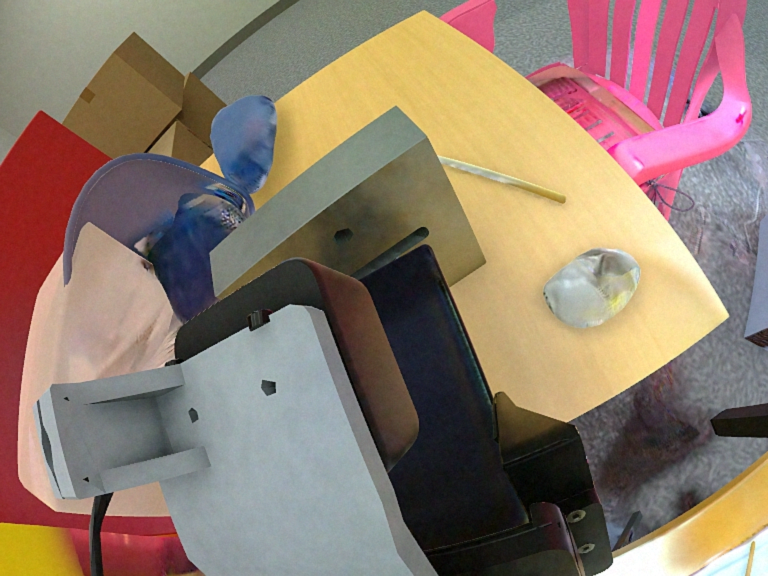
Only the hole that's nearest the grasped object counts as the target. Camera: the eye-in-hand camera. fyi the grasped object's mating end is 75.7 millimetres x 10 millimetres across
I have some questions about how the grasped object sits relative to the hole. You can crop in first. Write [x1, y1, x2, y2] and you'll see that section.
[230, 166, 640, 576]
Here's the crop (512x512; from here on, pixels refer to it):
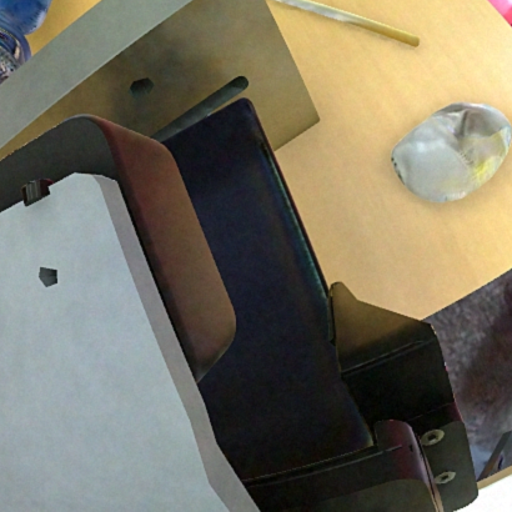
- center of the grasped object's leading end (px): (182,134)
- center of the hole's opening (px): (181,124)
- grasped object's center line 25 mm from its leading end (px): (192,173)
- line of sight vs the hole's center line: 55 deg
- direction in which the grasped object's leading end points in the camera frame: [-0.21, -0.74, 0.64]
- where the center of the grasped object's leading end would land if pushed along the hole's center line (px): (178,127)
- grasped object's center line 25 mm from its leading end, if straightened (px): (202,174)
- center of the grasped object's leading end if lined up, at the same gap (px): (184,130)
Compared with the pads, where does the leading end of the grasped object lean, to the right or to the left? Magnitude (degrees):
1 deg left
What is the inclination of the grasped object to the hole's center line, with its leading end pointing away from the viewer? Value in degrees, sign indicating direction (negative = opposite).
9
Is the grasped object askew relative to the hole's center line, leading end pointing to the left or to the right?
right
